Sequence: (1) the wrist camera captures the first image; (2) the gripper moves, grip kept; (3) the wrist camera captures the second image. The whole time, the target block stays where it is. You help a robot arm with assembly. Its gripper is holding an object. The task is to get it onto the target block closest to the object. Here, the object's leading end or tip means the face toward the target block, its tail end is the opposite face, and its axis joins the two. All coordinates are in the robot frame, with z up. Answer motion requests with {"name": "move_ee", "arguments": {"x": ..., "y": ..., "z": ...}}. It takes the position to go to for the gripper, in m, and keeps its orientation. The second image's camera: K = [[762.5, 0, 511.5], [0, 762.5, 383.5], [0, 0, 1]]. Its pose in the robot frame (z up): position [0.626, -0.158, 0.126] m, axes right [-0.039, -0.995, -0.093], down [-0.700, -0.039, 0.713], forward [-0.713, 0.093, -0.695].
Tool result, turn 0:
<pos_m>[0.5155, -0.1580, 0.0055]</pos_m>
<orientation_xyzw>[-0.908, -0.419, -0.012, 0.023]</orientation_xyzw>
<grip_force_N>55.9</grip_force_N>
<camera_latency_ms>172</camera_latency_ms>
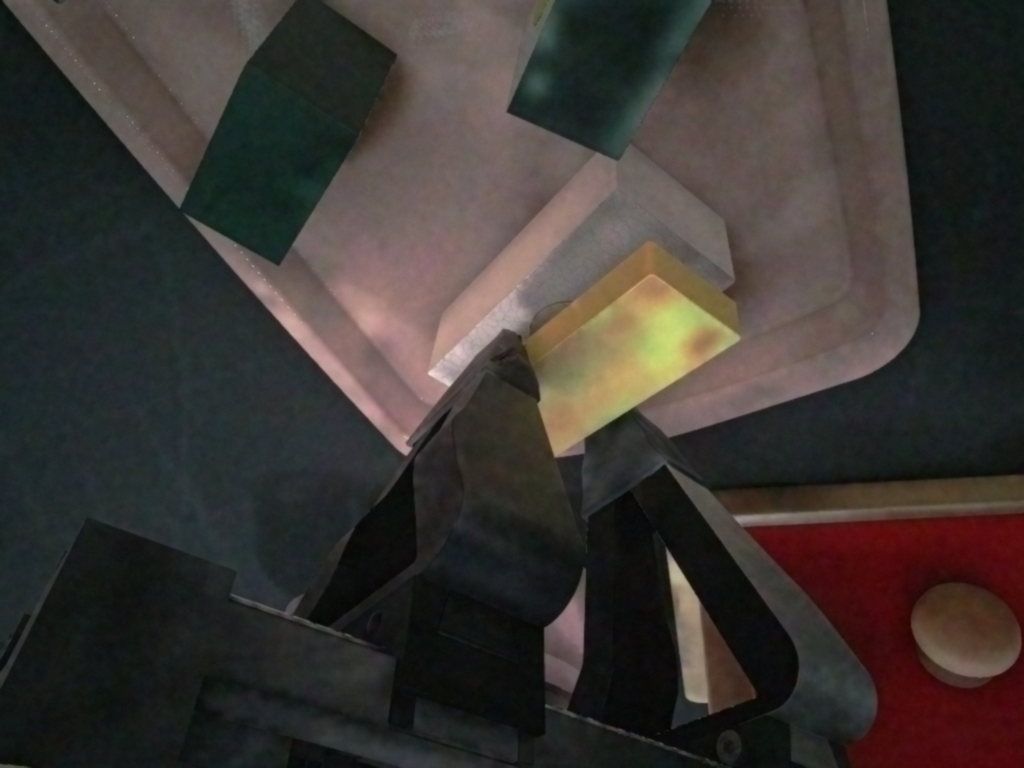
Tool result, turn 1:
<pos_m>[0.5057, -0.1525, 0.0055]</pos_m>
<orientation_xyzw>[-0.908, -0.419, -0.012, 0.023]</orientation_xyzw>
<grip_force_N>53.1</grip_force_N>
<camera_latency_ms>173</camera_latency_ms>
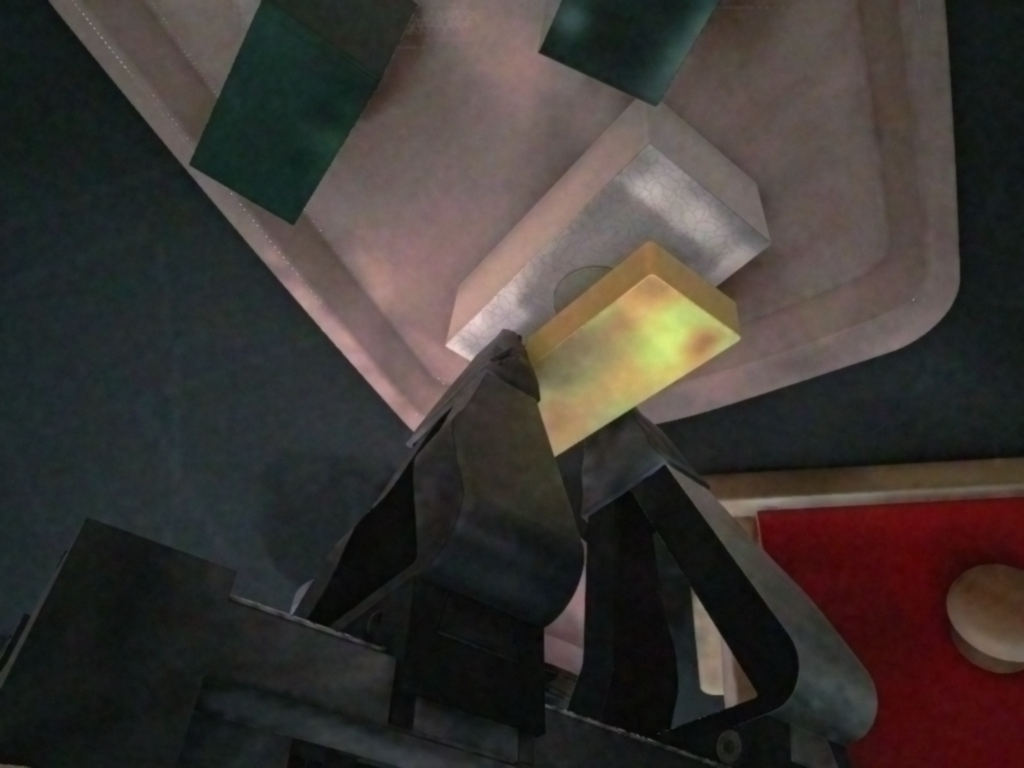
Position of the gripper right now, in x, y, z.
[0.5057, -0.1525, 0.0055]
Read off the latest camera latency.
173 ms
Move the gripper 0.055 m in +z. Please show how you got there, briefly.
Now at [0.5057, -0.1525, 0.0055]
Move by [0.0000, 0.0000, 0.0550]
x: 0.5057 + 0.0000 = 0.5057
y: -0.1525 + 0.0000 = -0.1525
z: 0.0055 + 0.0550 = 0.0605
Answer: {"name": "move_ee", "arguments": {"x": 0.5057, "y": -0.1525, "z": 0.0605}}
